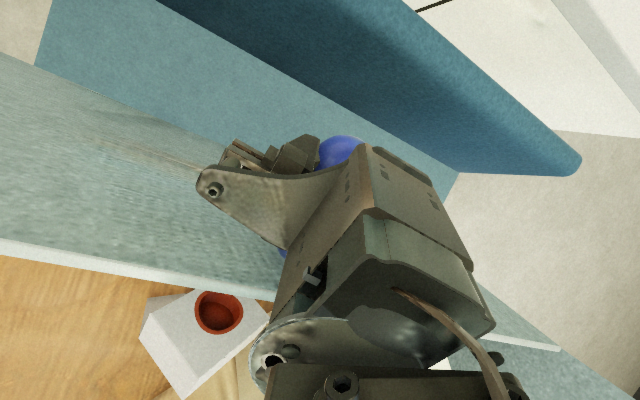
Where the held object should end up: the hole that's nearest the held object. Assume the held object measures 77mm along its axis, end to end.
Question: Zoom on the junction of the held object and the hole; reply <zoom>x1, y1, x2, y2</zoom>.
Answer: <zoom>180, 220, 360, 400</zoom>
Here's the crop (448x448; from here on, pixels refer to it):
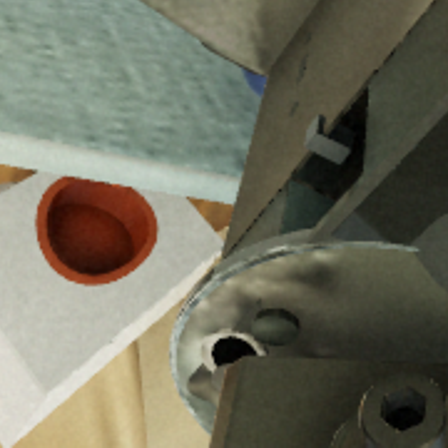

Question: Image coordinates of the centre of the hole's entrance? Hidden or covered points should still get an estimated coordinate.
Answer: [98, 225]

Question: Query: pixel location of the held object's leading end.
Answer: [261, 94]

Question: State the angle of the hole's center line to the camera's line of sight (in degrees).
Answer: 35.1 degrees

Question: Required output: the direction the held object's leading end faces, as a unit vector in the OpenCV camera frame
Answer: [-0.53, 0.82, 0.23]

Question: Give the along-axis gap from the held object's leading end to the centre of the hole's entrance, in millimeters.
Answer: 77.5 mm

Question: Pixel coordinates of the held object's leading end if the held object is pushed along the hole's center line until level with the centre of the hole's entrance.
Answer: [132, 269]

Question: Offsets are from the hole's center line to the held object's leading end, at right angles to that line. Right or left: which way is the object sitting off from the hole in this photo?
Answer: right

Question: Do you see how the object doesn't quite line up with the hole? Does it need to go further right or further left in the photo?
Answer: It needs to go further left.

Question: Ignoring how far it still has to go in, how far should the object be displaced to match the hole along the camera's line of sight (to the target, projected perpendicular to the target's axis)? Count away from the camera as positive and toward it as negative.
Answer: +4.9 mm

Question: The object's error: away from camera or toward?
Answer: Toward the camera.

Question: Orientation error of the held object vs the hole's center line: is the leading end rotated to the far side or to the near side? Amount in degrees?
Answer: Near side, 15.7 degrees
